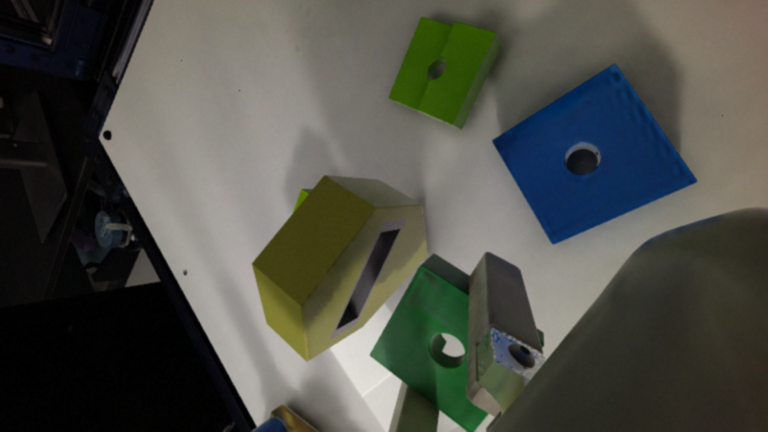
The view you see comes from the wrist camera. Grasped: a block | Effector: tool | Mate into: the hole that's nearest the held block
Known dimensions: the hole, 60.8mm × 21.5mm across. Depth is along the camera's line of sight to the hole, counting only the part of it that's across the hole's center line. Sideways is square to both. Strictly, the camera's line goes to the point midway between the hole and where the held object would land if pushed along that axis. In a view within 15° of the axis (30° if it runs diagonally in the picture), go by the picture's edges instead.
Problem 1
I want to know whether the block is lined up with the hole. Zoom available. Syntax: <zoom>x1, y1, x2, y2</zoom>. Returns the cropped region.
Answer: <zoom>310, 140, 510, 340</zoom>
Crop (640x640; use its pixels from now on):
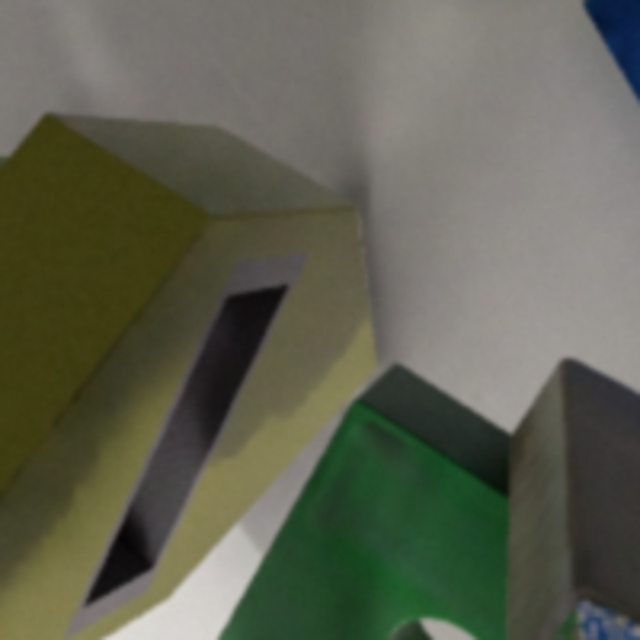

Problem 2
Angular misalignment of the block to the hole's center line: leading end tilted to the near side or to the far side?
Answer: Near side

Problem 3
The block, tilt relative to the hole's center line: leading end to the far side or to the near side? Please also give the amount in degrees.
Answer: 7.5° to the near side

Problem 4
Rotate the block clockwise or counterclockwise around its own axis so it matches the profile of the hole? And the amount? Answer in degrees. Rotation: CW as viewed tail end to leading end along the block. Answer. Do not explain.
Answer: 3.2° clockwise

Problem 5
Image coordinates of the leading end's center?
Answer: [291, 525]

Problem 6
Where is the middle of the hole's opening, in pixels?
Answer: [186, 445]

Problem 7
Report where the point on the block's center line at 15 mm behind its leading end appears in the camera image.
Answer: [370, 581]

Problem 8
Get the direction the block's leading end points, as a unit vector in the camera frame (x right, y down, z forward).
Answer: [-0.81, -0.51, 0.28]

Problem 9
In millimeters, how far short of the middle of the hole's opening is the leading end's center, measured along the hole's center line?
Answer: 22.4 mm

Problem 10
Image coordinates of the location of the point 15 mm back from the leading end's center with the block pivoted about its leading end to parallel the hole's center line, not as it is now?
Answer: [368, 582]

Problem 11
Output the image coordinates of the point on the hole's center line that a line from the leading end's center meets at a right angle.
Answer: [292, 523]

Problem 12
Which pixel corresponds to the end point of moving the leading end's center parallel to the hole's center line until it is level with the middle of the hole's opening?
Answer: [185, 447]
